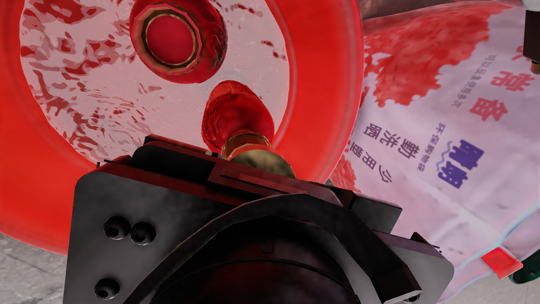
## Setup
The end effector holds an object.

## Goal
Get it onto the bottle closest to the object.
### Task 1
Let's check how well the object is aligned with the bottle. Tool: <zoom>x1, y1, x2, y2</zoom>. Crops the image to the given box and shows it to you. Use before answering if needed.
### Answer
<zoom>190, 70, 340, 220</zoom>
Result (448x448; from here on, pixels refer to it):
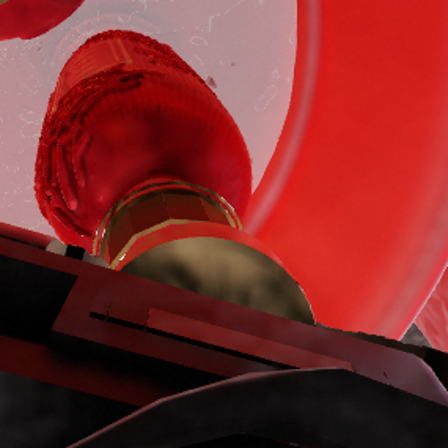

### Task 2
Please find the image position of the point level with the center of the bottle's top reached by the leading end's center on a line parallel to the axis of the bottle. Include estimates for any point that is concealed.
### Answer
(177, 250)

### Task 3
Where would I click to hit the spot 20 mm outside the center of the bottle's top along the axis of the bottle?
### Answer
(191, 322)

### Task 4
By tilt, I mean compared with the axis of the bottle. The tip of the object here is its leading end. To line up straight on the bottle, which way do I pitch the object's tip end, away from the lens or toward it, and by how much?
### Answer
Toward the lens, 19°

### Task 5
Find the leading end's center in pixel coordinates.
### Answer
(200, 320)

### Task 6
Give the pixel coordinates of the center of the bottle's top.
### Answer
(179, 283)

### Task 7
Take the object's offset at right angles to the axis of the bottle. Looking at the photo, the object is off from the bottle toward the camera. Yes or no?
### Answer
Yes

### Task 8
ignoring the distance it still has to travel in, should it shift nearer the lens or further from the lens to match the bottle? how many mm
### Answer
further from the lens, 11 mm

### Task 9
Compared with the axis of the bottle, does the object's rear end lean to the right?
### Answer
No
